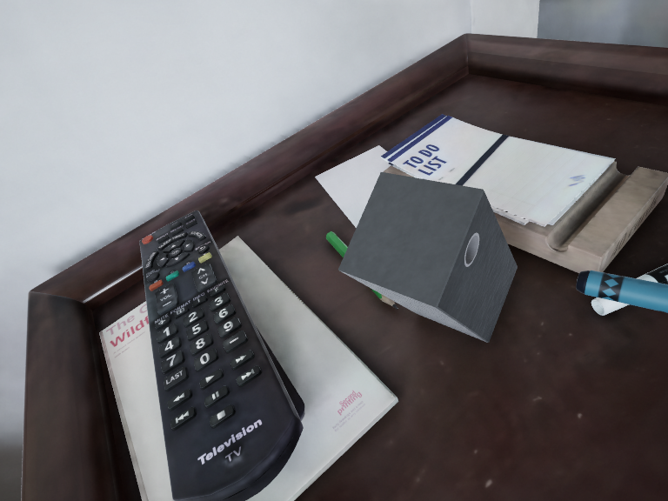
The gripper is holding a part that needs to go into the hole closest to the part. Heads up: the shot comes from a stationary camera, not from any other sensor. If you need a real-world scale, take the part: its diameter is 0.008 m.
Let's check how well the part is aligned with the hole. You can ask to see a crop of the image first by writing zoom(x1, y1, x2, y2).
zoom(368, 60, 668, 360)
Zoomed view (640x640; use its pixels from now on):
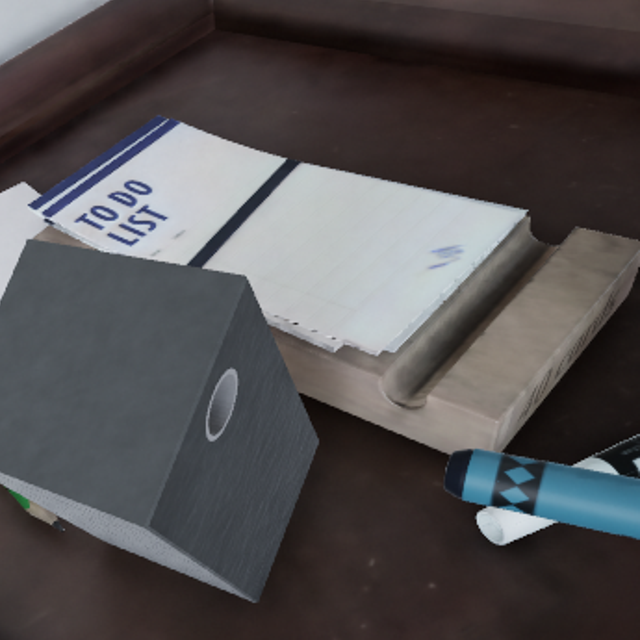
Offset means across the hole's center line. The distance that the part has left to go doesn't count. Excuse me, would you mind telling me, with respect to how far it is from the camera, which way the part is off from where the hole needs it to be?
Too far from the camera
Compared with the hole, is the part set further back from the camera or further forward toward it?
Further back
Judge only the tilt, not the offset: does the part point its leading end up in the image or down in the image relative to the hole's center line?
Down
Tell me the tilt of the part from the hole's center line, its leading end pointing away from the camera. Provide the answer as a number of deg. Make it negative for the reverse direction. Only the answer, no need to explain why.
1
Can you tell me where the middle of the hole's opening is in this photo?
[222, 405]
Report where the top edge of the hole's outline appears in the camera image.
[231, 373]
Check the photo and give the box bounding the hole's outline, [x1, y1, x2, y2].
[208, 374, 235, 435]
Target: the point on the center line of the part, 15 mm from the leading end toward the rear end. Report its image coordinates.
[569, 495]
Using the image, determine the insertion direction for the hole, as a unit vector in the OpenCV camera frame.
[-0.76, -0.26, 0.59]
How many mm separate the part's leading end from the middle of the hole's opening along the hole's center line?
33 mm
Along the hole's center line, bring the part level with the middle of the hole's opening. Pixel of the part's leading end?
[232, 411]
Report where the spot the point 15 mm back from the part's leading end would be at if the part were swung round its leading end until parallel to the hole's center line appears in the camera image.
[567, 503]
